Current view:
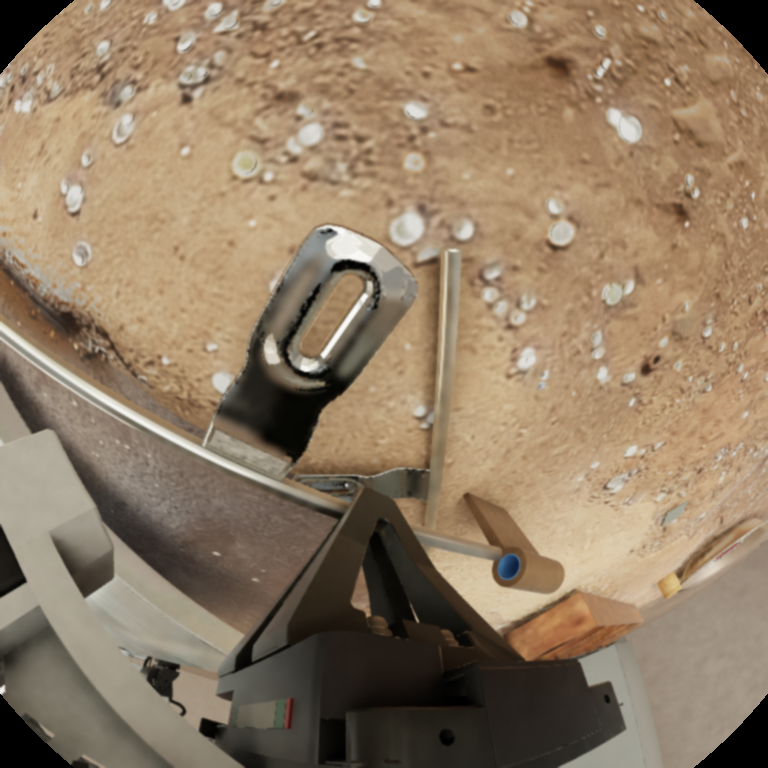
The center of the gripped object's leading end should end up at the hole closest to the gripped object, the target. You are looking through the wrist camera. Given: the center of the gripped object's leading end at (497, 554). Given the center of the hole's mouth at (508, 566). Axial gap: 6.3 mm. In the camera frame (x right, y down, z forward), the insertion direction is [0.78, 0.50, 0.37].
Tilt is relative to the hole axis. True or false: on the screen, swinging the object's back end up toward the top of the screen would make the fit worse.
False
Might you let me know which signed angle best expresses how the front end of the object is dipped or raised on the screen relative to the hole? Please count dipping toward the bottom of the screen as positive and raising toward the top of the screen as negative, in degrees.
-3°
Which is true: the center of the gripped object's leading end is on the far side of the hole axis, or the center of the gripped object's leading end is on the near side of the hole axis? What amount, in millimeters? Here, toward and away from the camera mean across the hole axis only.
4.9 mm to the far side
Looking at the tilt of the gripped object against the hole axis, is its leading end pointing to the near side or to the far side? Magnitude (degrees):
1° to the near side
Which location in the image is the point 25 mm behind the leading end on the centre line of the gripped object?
(464, 546)
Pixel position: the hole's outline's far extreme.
(499, 563)
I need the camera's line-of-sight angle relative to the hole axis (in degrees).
36
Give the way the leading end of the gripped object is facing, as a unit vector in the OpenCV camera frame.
[0.81, 0.45, 0.37]
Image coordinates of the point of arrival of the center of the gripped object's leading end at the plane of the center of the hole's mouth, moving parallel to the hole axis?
(504, 556)
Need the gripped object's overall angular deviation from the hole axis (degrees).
3
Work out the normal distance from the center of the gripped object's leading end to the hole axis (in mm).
6.7
